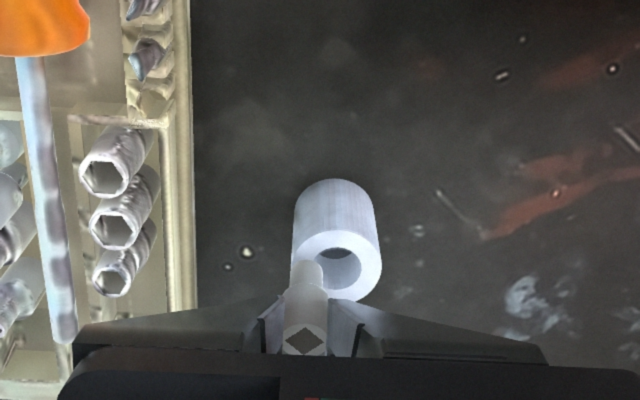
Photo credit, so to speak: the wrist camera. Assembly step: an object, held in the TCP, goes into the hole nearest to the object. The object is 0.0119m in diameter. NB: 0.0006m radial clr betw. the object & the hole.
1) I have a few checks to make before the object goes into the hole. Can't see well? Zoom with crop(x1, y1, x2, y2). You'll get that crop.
crop(220, 240, 380, 400)
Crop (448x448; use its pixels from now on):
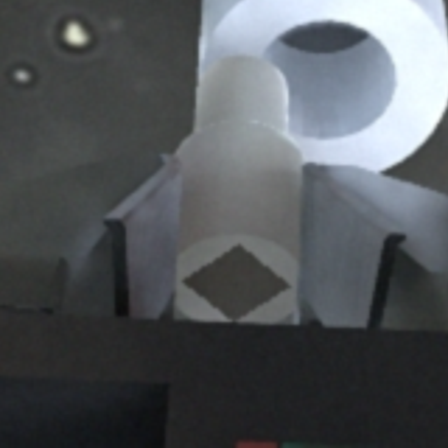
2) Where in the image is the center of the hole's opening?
[325, 80]
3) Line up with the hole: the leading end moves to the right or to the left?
Right
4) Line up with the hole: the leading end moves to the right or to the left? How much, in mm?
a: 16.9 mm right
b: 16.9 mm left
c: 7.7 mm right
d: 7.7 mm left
c
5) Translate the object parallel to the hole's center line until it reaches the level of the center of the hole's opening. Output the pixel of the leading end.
[242, 84]
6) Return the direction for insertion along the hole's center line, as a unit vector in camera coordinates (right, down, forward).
[0.00, -0.46, 0.89]
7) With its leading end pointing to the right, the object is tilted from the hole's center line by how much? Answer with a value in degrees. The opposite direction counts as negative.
0
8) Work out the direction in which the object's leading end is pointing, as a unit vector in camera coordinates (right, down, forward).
[0.00, -0.56, 0.83]
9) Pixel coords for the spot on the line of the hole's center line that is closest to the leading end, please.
[325, 83]
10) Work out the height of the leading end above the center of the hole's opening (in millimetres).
0.4
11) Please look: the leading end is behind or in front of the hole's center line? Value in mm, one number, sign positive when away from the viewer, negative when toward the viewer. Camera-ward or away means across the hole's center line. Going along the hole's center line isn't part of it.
0.3
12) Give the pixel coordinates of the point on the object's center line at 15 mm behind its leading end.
[238, 199]
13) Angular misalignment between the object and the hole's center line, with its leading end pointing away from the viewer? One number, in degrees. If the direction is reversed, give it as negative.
-6
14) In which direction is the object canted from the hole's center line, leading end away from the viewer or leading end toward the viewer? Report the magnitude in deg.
6° toward
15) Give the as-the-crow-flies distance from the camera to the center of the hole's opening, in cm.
17.6 cm
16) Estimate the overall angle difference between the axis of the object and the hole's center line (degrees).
6
